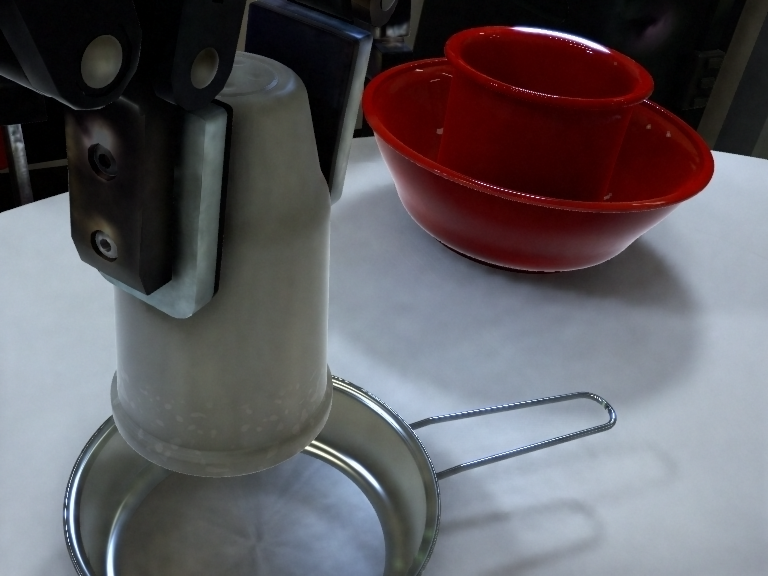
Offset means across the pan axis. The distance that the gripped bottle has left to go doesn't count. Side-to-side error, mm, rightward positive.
-8.9 mm
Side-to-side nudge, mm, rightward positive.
8.9 mm
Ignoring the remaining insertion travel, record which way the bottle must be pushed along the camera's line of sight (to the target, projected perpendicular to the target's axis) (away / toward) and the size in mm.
Away, 18.0 mm
